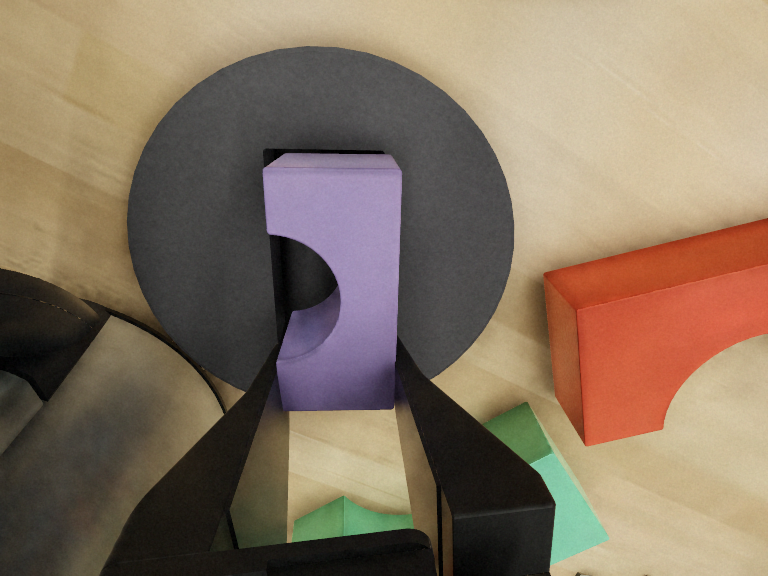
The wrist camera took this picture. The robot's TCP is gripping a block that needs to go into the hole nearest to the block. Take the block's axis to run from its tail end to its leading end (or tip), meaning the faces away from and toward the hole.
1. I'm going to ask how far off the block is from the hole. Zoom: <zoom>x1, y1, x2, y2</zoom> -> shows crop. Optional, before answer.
<zoom>70, 70, 520, 520</zoom>
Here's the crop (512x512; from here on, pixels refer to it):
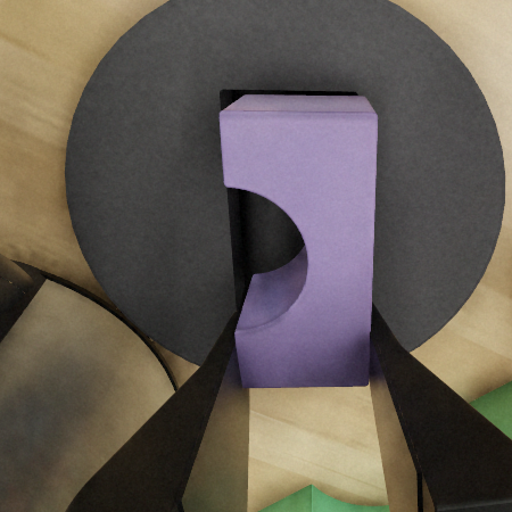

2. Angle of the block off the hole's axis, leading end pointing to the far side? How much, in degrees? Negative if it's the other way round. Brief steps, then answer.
If it were straight, the block would be seen about 23° from end-on
It's seen about 18° from end-on
Its tail end leans 23 - 18 = 5° to the near side, so its leading end points to the far side
Answer: 5

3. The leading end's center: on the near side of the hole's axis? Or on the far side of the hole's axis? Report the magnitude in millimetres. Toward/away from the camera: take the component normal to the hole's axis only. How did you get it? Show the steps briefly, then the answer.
Leading end at (306, 217), hole at (292, 215)
Gap along the axis ≈ 6.3 mm
Pushed straight in, it lands at (307, 210)
Its miss has a component of 6.5 px to the near side
Scale that way ≈ 2.85 px/mm
Offset = 6.5 / 2.85 = 2.3 mm
Answer: 2.3 mm to the near side

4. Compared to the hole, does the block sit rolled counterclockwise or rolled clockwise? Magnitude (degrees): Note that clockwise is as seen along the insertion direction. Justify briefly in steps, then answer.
Across its leading end, its midline runs from (249, 217) to (364, 218)
Matched to the hole, that would run from (249, 217) to (364, 218)
So it's rolled about 0°
Answer: 0°

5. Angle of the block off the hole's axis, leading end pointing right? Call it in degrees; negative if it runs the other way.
1

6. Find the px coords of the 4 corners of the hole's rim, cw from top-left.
(219, 89), (358, 91), (351, 317), (237, 318)

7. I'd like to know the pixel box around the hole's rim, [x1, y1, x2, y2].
[219, 89, 358, 318]

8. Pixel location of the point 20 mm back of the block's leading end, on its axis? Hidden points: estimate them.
(304, 240)

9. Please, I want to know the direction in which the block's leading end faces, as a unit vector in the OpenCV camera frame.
[-0.05, -0.36, 0.93]

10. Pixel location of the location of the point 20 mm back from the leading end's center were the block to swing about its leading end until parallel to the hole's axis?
(305, 245)
